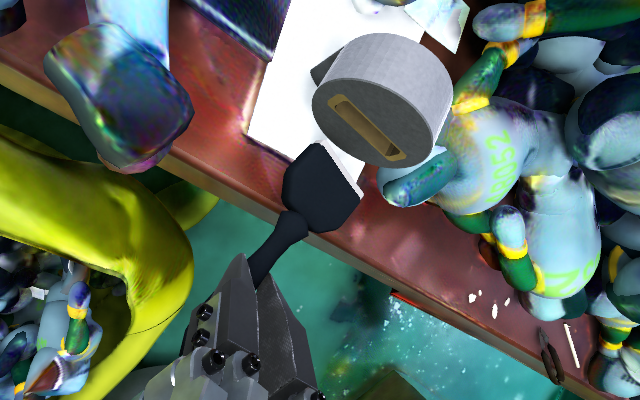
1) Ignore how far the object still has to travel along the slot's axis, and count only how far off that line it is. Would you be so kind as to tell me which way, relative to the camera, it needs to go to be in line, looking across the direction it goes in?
Toward the camera
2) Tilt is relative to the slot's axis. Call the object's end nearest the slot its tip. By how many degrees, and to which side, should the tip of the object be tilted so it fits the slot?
12° to the left
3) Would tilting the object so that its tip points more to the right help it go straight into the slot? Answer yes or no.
no
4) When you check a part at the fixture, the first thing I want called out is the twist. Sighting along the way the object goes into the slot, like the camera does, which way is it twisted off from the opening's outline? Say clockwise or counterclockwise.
clockwise
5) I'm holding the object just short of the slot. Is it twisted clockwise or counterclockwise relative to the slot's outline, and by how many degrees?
Clockwise, 9 degrees.
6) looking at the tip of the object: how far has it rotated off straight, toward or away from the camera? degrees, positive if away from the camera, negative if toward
+2°
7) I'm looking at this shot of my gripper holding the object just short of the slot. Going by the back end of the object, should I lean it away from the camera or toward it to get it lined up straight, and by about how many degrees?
Away from the camera, 2°
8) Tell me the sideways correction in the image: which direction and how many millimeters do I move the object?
Right, 3 mm
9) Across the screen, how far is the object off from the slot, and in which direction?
3 mm to the left
